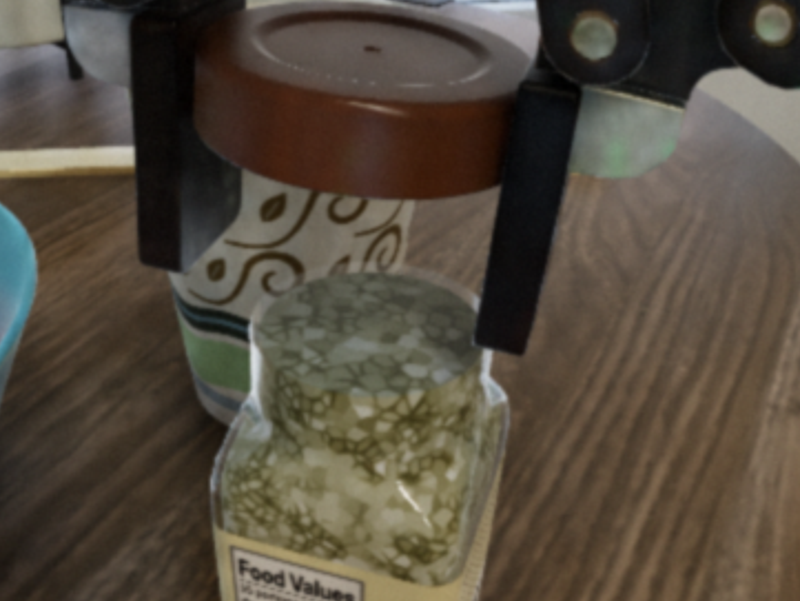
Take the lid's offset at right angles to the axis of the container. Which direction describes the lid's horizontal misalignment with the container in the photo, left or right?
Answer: Left

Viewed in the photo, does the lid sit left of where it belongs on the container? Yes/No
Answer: Yes

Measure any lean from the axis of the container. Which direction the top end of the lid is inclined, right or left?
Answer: It is inclined to the right.

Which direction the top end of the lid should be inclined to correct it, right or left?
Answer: It should be inclined to the left.

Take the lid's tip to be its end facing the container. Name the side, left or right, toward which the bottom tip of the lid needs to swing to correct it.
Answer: right
